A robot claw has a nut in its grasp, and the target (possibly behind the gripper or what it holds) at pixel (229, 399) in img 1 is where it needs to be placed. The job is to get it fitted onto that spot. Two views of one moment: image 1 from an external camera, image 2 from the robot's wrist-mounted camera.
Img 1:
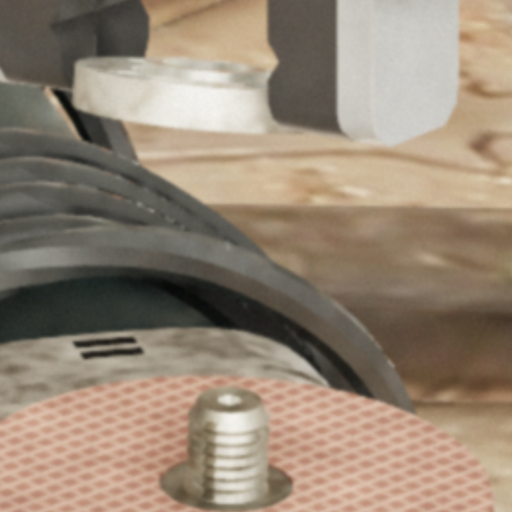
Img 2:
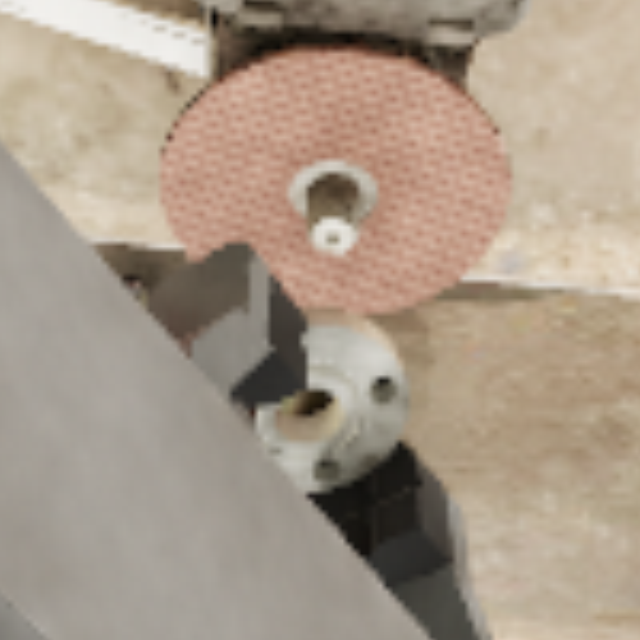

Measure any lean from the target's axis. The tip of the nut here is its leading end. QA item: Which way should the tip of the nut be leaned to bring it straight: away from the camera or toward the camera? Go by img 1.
The tip should be leaned 15° away from the camera.
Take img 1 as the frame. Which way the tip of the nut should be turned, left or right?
It should be turned to the right.
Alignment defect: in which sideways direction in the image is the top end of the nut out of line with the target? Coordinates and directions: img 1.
Right
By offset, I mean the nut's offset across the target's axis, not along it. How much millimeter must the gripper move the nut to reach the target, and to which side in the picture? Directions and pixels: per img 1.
4.7 mm to the right
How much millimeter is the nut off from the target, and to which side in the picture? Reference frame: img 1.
4.7 mm to the left
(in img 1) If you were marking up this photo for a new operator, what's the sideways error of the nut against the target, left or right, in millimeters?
Left, 4.7 mm
